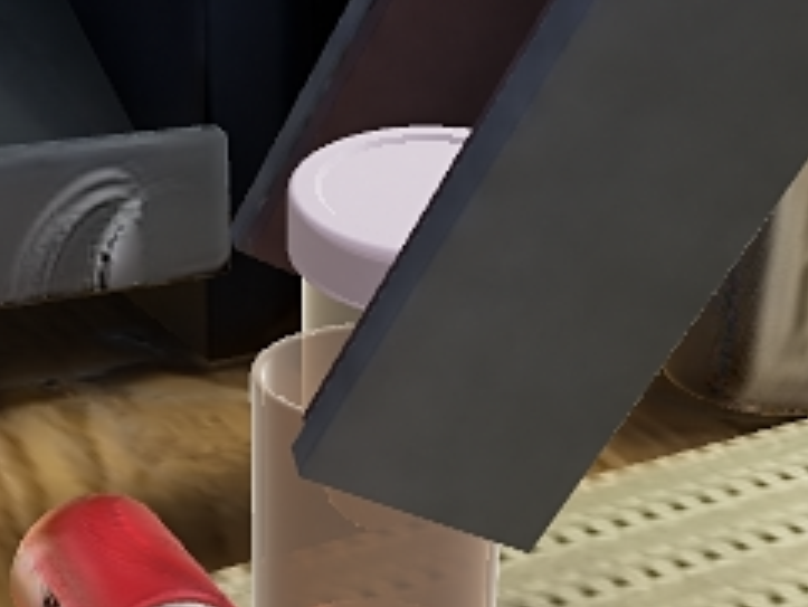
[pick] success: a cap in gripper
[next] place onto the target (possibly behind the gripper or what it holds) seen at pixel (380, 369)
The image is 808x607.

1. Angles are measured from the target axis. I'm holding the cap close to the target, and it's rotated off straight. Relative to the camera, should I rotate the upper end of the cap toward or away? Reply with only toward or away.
away
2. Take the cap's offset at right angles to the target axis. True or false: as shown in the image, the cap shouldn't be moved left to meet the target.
False
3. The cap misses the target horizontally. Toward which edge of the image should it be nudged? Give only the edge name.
left
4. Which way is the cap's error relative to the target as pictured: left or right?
Right
